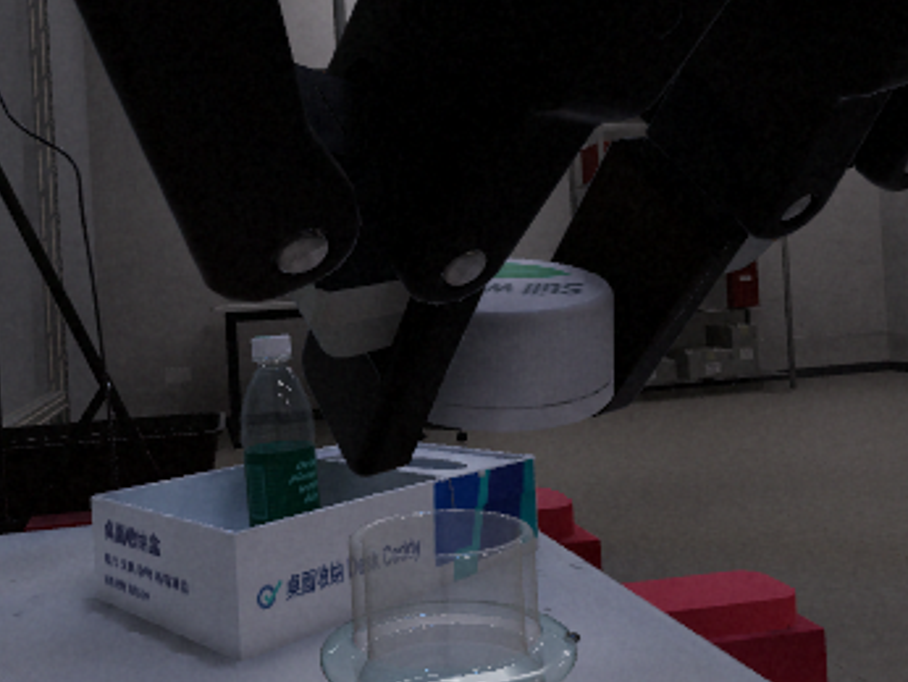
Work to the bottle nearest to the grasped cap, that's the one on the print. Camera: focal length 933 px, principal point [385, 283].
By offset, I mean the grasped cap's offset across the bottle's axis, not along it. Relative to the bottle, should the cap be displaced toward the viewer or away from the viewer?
Toward the viewer

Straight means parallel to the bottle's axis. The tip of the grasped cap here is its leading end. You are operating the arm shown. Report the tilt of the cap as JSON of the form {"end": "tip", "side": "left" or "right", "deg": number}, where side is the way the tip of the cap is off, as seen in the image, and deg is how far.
{"end": "tip", "side": "left", "deg": 3}

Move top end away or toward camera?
away

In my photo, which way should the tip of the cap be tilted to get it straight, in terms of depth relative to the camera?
Toward the camera

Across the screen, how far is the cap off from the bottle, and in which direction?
9 mm to the right

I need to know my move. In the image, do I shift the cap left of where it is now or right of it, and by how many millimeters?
Left of it, 9 mm
